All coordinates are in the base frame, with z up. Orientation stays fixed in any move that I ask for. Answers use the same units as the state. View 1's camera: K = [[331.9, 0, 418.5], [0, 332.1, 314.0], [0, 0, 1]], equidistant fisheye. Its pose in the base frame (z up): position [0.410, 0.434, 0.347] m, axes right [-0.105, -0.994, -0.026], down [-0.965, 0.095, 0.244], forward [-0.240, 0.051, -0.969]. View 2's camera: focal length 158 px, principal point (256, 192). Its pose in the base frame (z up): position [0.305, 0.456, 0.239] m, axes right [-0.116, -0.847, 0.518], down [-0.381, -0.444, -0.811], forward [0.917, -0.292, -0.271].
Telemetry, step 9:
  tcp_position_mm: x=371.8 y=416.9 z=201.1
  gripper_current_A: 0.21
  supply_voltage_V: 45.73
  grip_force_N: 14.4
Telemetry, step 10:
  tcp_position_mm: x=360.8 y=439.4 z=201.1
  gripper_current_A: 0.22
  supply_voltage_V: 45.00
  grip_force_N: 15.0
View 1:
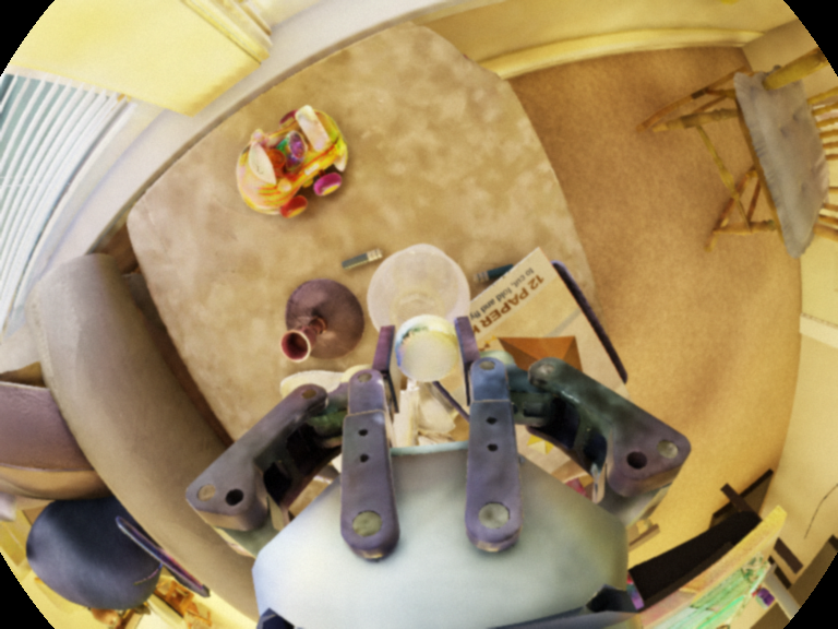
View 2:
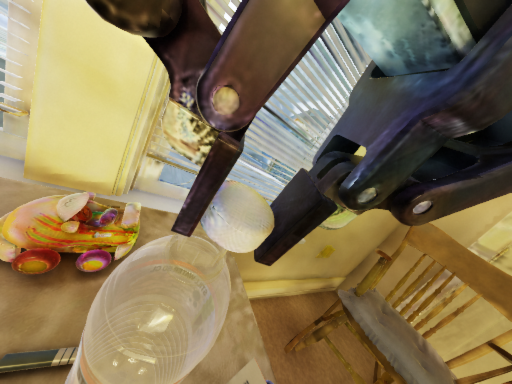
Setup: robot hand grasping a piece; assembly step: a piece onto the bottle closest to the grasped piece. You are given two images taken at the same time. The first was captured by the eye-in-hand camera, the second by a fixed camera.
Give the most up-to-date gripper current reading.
0.22 A
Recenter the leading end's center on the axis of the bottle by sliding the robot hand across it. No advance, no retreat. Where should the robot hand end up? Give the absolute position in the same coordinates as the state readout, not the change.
x=367.9 y=444.0 z=201.1
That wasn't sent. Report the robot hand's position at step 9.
x=371.8 y=416.9 z=201.1
